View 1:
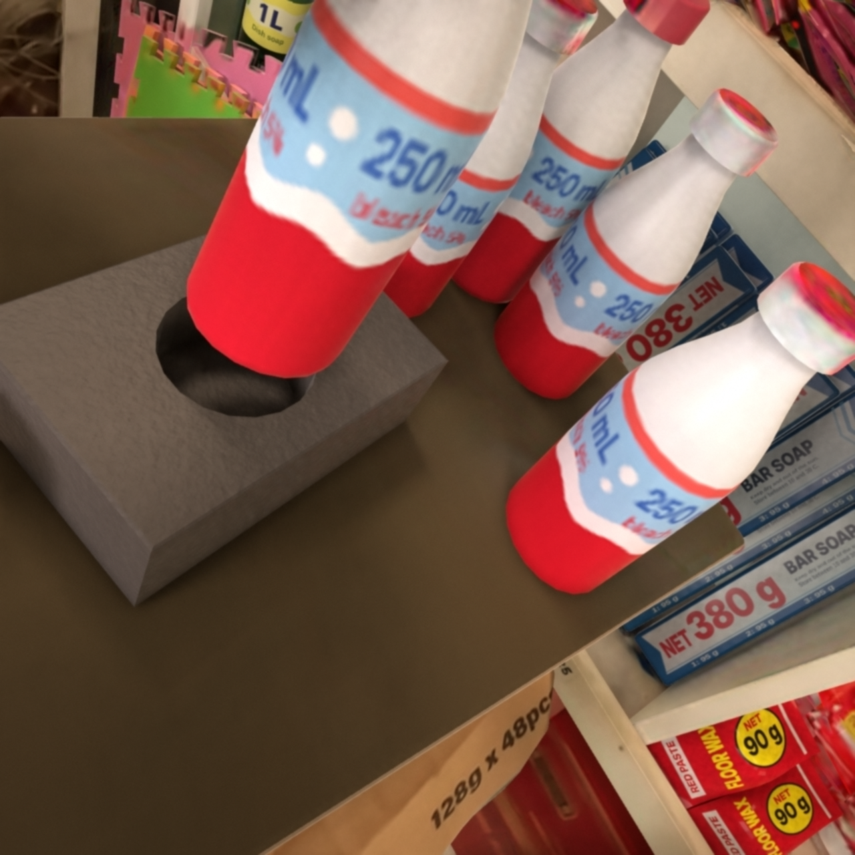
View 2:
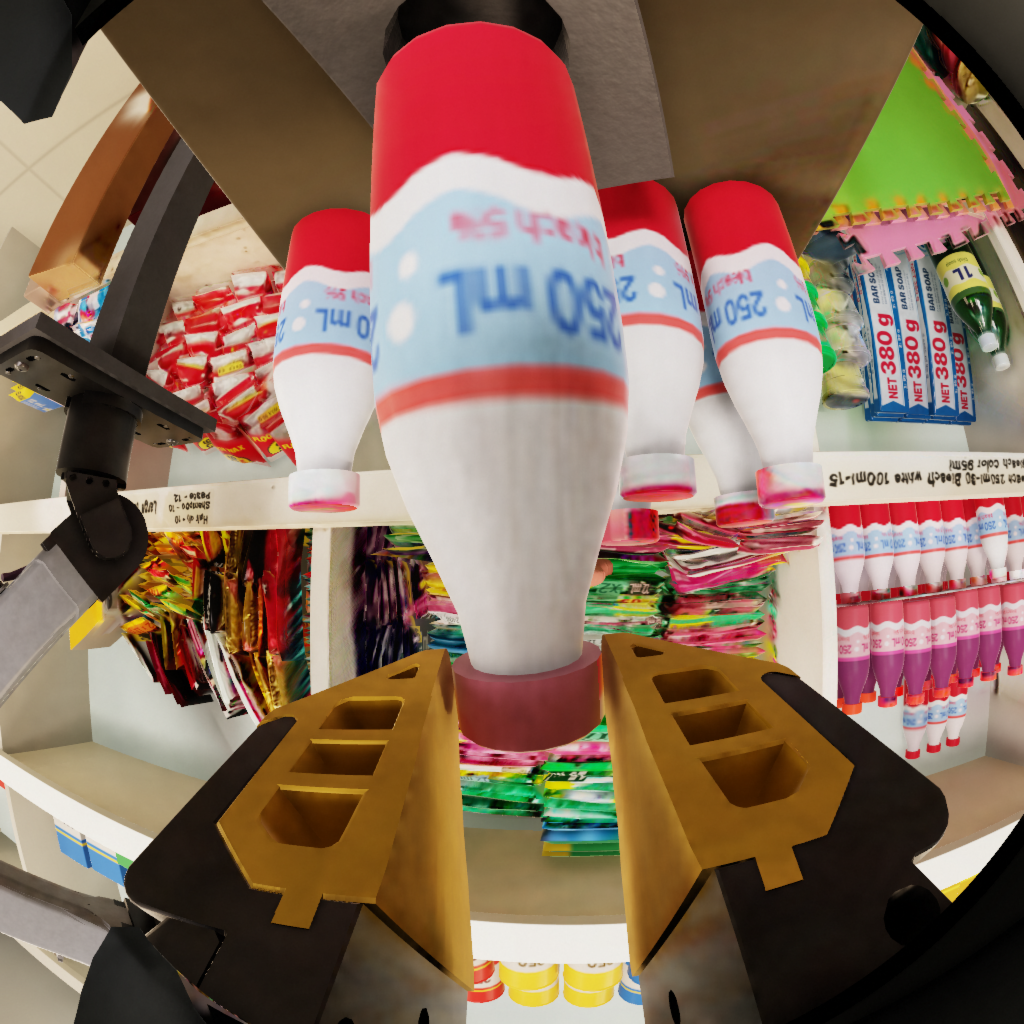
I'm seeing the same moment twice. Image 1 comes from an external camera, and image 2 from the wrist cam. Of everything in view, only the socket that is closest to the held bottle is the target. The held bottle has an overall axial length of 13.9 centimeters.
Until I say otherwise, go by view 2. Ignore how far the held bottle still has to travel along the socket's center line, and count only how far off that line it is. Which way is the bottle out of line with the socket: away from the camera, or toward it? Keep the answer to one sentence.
It is out of line away from the camera.
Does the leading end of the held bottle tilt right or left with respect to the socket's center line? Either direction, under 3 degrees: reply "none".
left
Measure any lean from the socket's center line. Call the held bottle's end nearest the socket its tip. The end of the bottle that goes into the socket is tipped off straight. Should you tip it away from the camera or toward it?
away
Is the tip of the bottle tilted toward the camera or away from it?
toward
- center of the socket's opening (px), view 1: (240, 349)
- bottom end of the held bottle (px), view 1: (263, 322)
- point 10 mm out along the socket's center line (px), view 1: (247, 328)
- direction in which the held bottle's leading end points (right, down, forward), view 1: [-0.52, 0.61, 0.60]
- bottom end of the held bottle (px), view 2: (474, 88)
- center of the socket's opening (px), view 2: (476, 54)
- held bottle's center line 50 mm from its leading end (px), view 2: (489, 254)
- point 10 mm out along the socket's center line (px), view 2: (475, 71)
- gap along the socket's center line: 13 mm
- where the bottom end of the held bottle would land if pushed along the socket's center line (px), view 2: (476, 66)
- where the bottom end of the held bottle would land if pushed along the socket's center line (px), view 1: (253, 349)
